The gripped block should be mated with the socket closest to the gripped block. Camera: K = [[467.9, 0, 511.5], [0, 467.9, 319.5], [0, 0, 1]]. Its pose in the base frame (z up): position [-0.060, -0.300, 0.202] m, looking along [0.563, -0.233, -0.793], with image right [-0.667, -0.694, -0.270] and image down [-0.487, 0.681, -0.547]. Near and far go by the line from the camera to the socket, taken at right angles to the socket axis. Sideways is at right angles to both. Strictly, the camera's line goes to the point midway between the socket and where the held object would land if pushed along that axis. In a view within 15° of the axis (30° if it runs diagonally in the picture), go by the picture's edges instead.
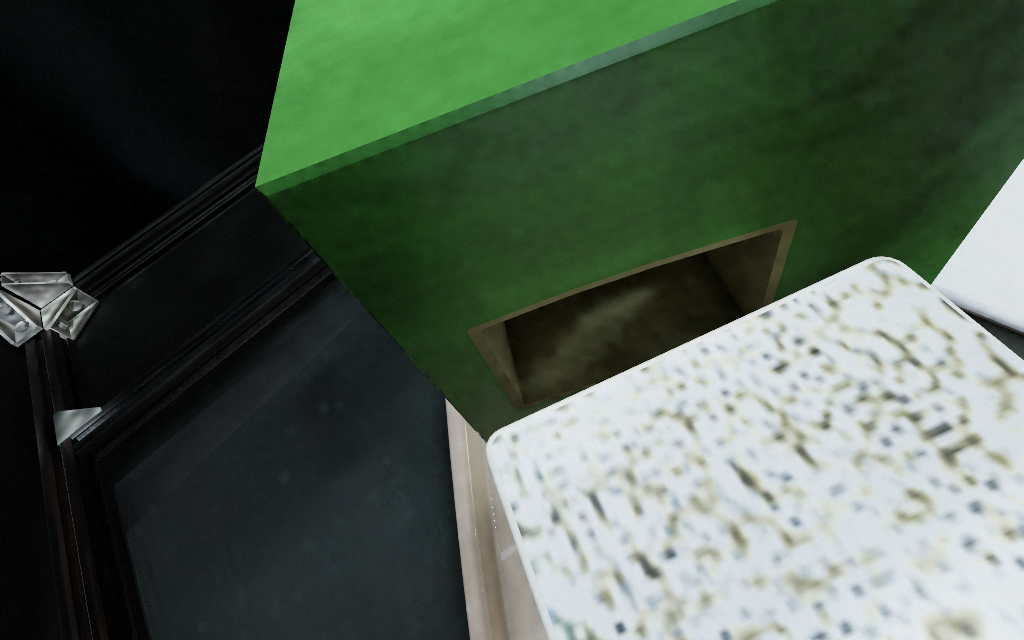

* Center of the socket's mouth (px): (632, 329)
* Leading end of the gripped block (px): (677, 395)
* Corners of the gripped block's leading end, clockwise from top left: (477, 435), (888, 246), (812, 367), (533, 496)
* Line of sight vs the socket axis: 59°
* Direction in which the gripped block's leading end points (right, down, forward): [-0.34, -0.74, 0.58]
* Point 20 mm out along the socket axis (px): (696, 471)
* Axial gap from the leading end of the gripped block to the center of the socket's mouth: 15.5 mm
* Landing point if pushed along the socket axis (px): (623, 281)
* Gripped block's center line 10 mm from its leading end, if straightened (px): (725, 497)

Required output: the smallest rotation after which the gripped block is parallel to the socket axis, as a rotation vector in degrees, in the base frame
[1, 2, -8]

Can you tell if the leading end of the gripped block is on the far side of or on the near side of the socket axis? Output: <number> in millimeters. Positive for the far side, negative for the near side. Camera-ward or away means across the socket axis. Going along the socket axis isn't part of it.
-11.0

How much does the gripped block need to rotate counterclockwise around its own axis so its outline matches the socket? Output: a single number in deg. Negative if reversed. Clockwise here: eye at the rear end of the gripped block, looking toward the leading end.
1

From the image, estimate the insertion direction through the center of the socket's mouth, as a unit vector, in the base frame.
[0.85, -0.53, 0.00]

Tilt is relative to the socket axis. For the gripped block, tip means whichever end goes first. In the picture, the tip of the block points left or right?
left

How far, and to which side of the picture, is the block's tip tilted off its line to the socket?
8° to the left
